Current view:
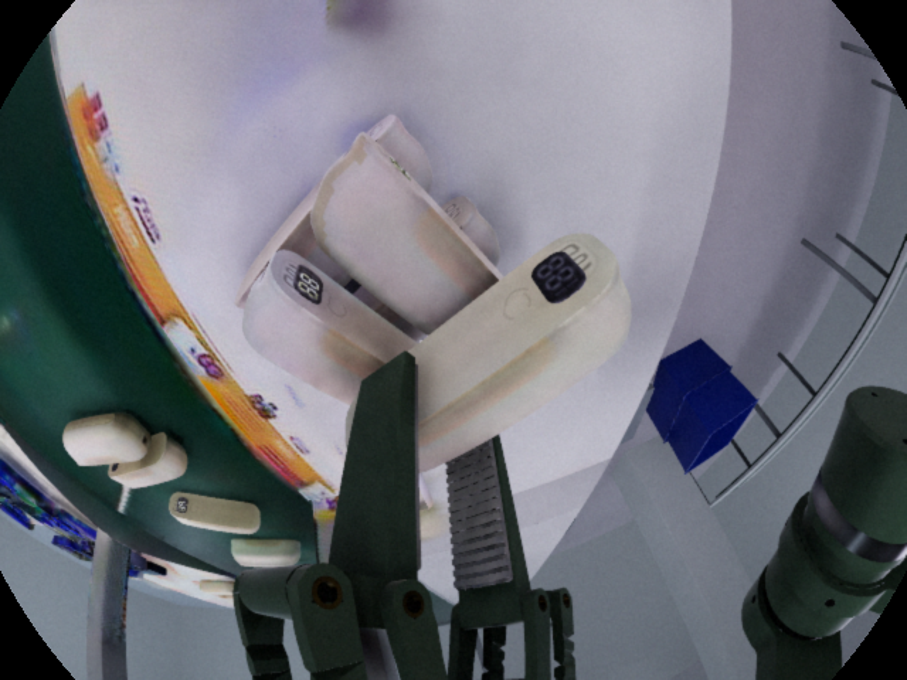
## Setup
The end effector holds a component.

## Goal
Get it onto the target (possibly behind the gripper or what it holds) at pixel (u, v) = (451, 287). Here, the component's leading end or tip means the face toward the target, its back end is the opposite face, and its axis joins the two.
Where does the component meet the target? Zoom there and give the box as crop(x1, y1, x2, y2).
crop(230, 100, 670, 540)
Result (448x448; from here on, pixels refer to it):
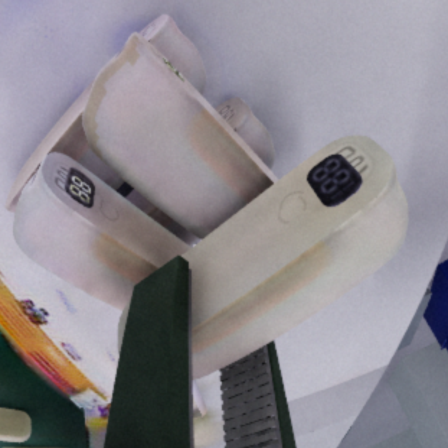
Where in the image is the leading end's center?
[245, 243]
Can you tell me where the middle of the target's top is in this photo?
[225, 190]
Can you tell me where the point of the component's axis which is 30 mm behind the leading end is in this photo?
[267, 306]
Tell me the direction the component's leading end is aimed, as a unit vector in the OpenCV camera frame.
[-0.19, -0.65, 0.74]
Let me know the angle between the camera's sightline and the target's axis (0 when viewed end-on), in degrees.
35°
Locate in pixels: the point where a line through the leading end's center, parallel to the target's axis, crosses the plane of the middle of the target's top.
[240, 231]
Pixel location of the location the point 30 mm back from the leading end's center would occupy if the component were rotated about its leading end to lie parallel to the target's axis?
[273, 305]
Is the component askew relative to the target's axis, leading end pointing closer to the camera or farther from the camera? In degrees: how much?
Farther, 1°
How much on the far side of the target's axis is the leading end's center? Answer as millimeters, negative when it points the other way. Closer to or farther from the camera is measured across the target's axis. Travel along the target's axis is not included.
+20.2
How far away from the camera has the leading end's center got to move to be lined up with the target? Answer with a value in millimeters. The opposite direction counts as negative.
-20.2
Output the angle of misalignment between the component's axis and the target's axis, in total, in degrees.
3°
